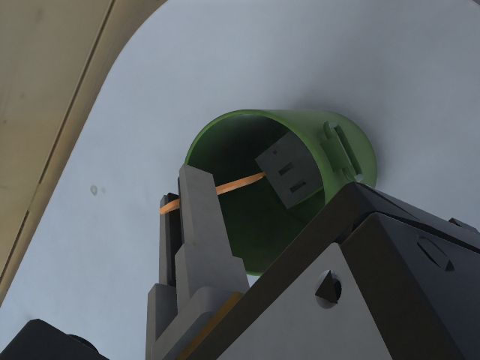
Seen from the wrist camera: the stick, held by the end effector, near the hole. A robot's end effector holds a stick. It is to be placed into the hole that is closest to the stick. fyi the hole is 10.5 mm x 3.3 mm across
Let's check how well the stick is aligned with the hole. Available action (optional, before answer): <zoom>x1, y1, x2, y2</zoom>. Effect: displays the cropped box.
<zoom>200, 120, 310, 230</zoom>
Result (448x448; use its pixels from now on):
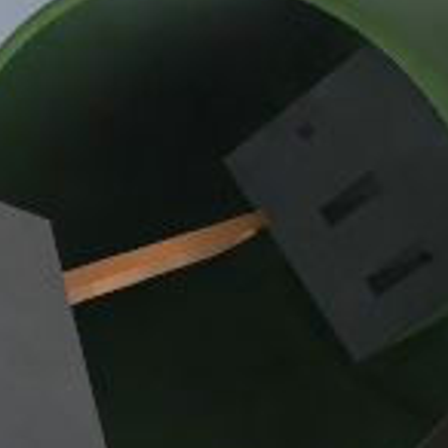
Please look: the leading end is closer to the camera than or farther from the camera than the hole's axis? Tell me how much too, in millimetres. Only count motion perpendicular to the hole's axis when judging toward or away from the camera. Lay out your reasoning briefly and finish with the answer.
Leading end at (245, 230), hole at (351, 198)
Gap along the axis ≈ 25.1 mm
Pushed straight in, it lands at (328, 204)
Its miss has a component of 23.6 px farther from the camera
Scale that way ≈ 6.32 px/mm
Offset = 23.6 / 6.32 = 3.7 mm
Answer: Farther, 3.7 mm
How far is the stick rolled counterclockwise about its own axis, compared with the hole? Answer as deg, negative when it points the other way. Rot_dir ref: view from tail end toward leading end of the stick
-7
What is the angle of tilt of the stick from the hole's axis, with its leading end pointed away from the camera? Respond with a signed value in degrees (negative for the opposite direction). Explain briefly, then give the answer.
Leading end at (245, 230)
30 mm back along its center line: (119, 272)
If it were straight, that would be at (121, 268)
The difference has a component of 3.2 px farther from the camera
At about 7.19 px/mm, that's 3.2 / 7.19 = 0.4 mm
Its tail end leans asin(0.4 / 30) = 1° that way, so its leading end points closer to the camera
Answer: -1
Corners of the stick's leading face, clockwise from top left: (216, 238), (267, 208), (275, 221), (223, 251)
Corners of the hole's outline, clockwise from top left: (318, 209), (372, 168), (385, 188), (330, 228)
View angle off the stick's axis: 31 deg
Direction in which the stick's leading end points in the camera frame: [0.53, -0.17, 0.83]
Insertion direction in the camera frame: [0.52, -0.15, 0.84]
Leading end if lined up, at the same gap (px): (269, 224)
